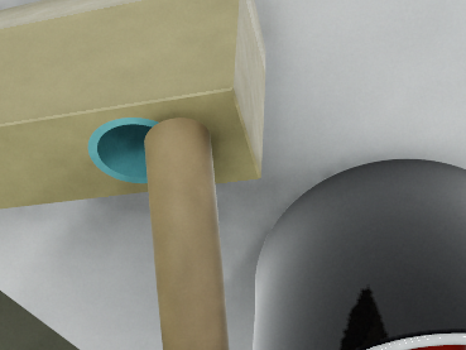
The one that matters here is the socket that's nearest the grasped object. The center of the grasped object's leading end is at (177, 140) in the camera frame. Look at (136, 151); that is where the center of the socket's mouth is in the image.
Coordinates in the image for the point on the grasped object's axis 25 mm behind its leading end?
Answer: (185, 230)

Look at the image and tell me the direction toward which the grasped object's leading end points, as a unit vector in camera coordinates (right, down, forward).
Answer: [0.01, -0.82, 0.57]

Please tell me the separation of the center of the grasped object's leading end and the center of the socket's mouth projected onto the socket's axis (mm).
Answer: 1.9

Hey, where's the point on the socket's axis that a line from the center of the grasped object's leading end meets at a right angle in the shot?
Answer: (136, 158)

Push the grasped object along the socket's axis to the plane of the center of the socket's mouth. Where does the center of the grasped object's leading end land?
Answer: (178, 134)

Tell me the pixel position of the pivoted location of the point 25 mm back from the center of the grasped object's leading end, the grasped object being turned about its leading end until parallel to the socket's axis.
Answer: (167, 230)

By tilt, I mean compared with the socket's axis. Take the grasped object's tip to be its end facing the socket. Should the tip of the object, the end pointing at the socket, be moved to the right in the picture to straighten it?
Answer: Yes

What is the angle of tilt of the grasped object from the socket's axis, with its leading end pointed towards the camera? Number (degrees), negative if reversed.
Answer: -1

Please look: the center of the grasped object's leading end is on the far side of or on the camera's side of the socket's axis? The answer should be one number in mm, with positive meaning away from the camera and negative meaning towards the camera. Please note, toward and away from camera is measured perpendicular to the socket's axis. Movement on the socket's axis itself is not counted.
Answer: -7.5

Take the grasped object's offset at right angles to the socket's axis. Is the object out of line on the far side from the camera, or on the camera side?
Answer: On the camera side, 7.5 mm.
